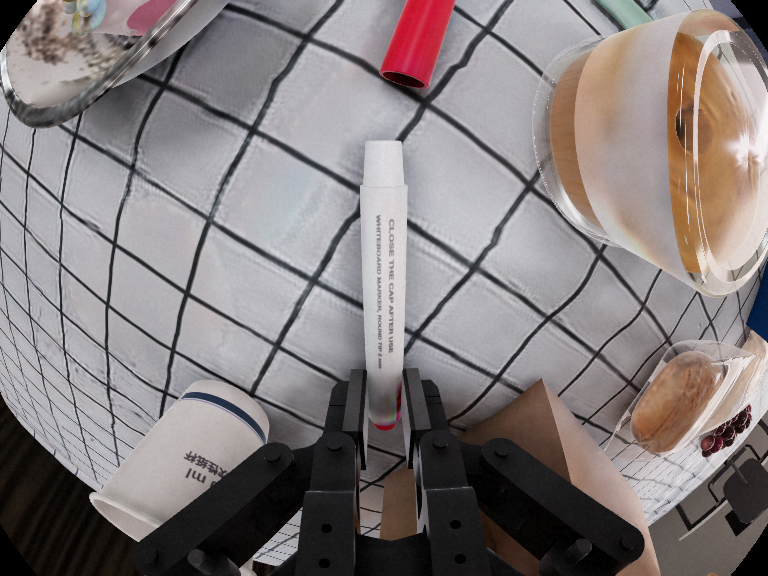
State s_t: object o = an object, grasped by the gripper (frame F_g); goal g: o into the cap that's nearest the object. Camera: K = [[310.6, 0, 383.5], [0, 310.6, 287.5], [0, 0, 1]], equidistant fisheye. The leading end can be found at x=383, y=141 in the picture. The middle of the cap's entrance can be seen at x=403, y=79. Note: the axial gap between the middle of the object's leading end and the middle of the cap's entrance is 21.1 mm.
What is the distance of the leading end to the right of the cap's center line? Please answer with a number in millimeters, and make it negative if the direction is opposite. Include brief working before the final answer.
Leading end at x=383, y=141, cap at x=403, y=79
Gap along the axis ≈ 21.1 mm
Pushed straight in, it lands at x=403, y=79
Its miss has a component of 0.4 px to the left
Scale that way ≈ 3.26 px/mm
Offset = 0.4 / 3.26 = 0.1 mm
So: -0.1
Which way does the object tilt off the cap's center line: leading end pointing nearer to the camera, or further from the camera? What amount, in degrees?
0°
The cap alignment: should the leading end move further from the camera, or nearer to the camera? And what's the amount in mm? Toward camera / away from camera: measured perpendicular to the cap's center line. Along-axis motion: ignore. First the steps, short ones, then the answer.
Leading end at x=383, y=141, cap at x=403, y=79
Gap along the axis ≈ 21.1 mm
Pushed straight in, it lands at x=403, y=79
Its miss has a component of 0.3 px nearer to the camera
Scale that way ≈ 0.76 px/mm
Offset = 0.3 / 0.76 = 0.4 mm
So: Further, 0.4 mm
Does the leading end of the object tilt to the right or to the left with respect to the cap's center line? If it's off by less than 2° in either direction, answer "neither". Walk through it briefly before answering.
Leading end at x=383, y=141
50 mm back along its center line: x=384, y=289
If it were straight, that would be at x=342, y=283
The difference has a component of 41.6 px to the right
At about 2.85 px/mm, that's 41.6 / 2.85 = 14.6 mm
Its tail end leans asin(14.6 / 50) = 17° that way, so its leading end points to the left
So: Left
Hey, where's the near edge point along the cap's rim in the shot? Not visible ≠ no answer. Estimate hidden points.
x=405, y=74
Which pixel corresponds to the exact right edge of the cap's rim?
x=424, y=86
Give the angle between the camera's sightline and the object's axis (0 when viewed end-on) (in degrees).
87°
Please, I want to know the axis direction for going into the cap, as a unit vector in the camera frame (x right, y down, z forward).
[0.29, -0.87, -0.39]
